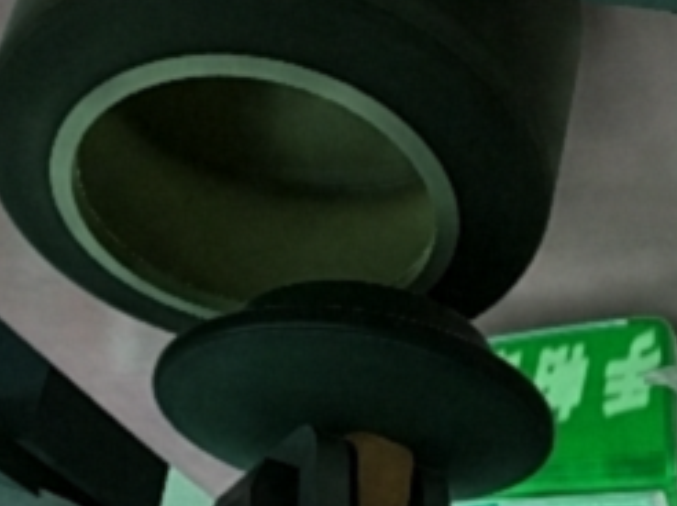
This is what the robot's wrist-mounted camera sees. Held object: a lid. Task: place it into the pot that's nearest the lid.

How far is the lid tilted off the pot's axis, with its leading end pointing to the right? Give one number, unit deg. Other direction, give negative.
1

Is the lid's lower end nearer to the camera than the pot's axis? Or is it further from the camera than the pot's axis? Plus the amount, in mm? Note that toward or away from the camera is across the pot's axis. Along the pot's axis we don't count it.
Further, 16 mm

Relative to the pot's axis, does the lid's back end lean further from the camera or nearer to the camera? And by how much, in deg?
Further, 2 degrees

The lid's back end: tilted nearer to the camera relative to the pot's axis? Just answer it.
No
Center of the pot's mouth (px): (248, 219)
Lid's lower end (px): (362, 357)
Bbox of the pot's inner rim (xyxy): [70, 76, 433, 321]
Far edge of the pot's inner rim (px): (241, 318)
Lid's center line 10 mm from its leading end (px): (352, 414)
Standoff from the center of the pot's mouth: 10 mm
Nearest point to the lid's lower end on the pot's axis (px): (234, 273)
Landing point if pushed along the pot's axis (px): (369, 305)
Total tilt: 2 degrees
